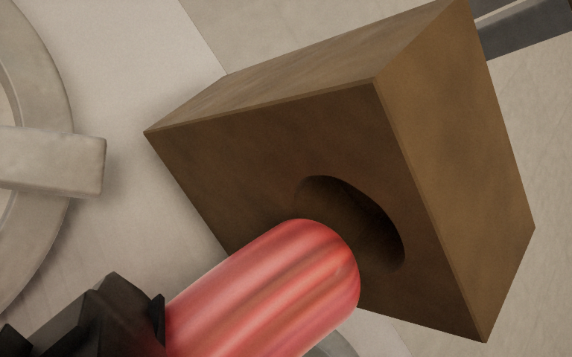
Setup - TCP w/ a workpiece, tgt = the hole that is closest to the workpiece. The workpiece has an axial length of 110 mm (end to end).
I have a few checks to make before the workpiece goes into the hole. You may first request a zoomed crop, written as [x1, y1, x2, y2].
[200, 57, 500, 357]
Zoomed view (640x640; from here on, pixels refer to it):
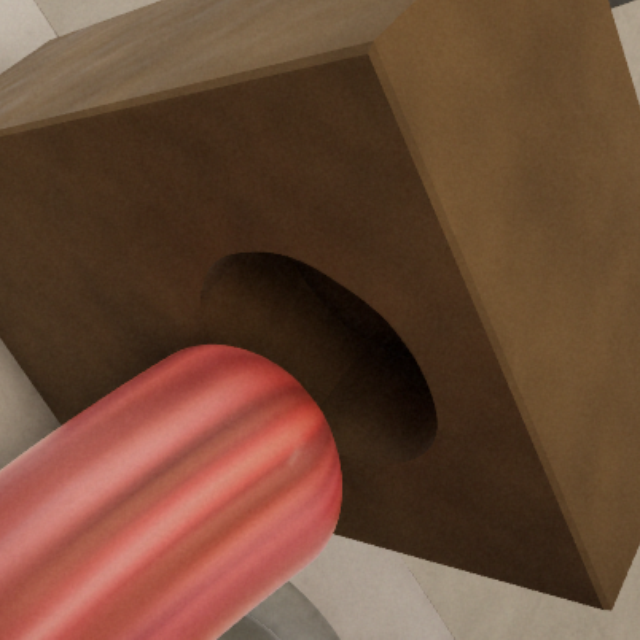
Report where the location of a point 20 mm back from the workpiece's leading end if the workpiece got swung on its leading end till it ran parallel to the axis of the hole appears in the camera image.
(183, 520)
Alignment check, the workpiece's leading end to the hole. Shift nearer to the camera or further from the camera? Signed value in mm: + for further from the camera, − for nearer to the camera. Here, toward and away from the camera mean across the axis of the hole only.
-1.6
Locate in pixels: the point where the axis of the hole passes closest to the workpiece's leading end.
(296, 380)
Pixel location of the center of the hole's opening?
(311, 362)
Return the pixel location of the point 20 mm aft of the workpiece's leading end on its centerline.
(166, 518)
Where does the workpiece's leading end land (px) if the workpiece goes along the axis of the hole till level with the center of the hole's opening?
(305, 367)
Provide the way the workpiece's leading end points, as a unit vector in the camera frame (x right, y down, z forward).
[0.69, -0.65, 0.33]
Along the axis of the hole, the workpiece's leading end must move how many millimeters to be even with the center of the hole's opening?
3.0 mm
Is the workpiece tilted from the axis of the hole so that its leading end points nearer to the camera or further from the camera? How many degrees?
nearer, 12 degrees
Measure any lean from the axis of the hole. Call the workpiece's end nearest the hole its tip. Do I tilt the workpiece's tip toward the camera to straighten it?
No.
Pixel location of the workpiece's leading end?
(291, 385)
